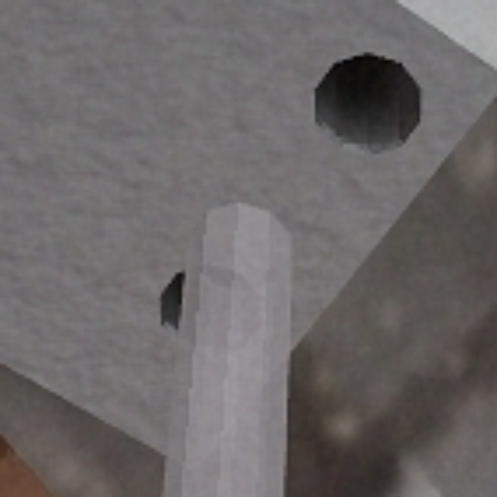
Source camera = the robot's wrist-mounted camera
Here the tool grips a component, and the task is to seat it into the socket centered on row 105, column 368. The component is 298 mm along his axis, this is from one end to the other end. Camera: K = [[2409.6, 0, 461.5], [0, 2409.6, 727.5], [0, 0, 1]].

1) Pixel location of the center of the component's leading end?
(240, 247)
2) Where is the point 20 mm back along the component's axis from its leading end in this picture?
(229, 411)
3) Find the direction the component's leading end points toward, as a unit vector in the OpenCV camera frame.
[-0.04, -0.65, 0.76]
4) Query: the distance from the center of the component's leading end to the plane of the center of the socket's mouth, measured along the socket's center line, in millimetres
16 mm
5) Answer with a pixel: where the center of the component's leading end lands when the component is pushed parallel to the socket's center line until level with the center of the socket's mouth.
(244, 140)
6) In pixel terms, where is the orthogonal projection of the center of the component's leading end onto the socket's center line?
(373, 210)
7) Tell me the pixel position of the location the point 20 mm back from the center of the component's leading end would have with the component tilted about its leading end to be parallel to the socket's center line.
(234, 410)
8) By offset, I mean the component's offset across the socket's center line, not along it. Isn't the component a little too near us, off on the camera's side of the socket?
No
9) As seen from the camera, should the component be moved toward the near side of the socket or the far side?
near
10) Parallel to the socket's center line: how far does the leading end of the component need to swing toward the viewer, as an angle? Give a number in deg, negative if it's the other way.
0
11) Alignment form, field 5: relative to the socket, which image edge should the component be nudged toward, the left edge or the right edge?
Right edge
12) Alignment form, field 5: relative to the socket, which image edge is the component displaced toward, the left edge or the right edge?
Left edge
